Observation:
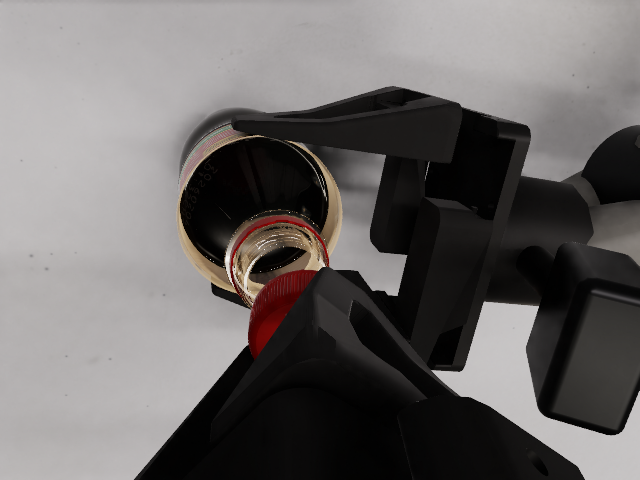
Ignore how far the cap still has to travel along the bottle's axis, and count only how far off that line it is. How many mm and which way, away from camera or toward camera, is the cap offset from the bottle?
6.7 mm away from the camera.
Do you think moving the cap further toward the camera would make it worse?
No
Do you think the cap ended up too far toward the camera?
No
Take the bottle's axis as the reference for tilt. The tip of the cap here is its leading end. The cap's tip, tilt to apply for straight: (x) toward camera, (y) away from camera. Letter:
y
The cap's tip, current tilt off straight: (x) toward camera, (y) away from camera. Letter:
x
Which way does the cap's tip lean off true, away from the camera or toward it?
Toward
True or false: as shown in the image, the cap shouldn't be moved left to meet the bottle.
False
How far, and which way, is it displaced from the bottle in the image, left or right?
1.7 mm right
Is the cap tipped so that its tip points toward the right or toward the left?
Its tip points toward the right.
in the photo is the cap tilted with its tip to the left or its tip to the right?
right
